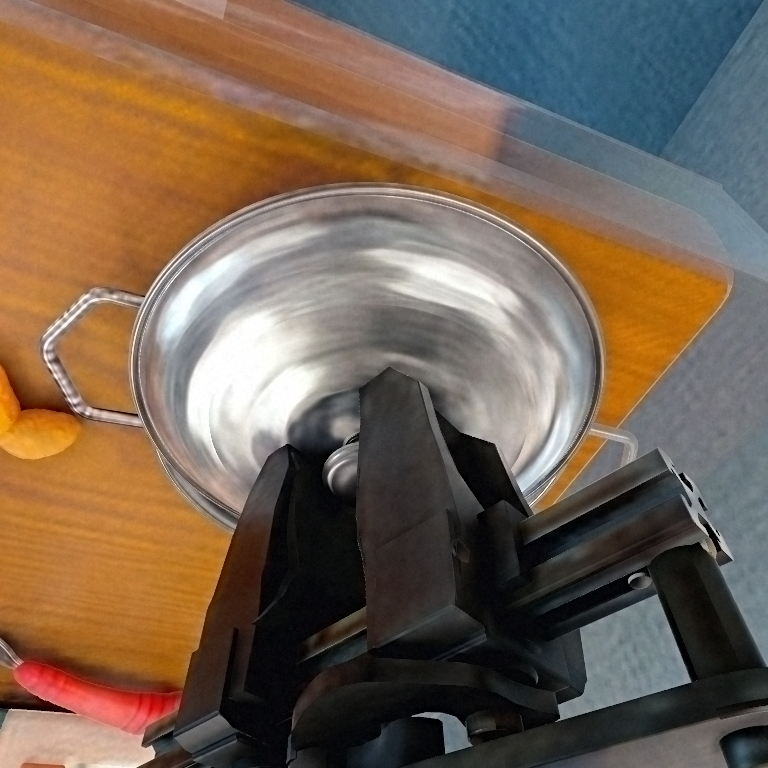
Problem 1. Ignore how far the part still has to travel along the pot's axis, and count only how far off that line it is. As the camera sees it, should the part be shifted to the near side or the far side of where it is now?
the far side

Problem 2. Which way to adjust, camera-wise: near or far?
Far.

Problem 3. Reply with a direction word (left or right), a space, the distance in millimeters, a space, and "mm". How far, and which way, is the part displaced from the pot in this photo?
right 0.9 mm

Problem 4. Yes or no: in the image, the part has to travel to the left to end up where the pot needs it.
Yes

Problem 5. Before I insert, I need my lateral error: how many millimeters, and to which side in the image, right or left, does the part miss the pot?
0.9 mm, right
